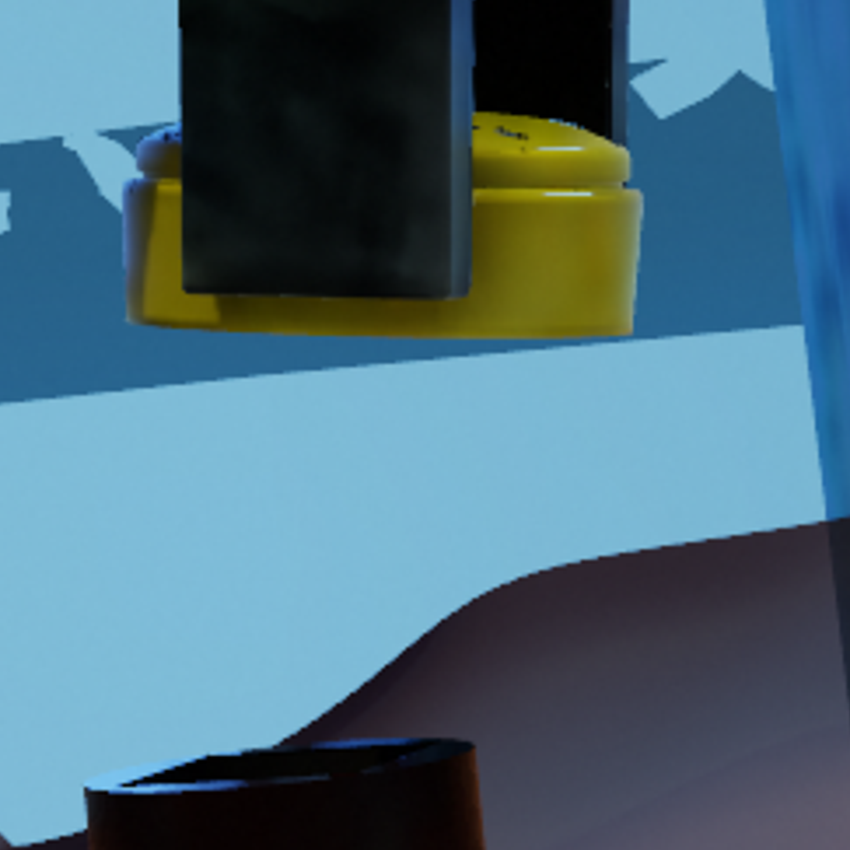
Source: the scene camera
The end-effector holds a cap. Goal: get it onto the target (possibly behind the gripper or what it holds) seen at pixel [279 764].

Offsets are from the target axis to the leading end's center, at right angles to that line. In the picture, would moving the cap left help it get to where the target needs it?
Yes

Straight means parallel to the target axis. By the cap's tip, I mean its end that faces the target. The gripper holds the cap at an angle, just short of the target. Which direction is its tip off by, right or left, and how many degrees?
Left, 7 degrees

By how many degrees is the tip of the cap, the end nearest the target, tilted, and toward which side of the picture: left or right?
7° to the left

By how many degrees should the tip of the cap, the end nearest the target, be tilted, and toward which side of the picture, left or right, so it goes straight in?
7° to the right

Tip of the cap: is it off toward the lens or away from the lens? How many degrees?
Away from the lens, 2°
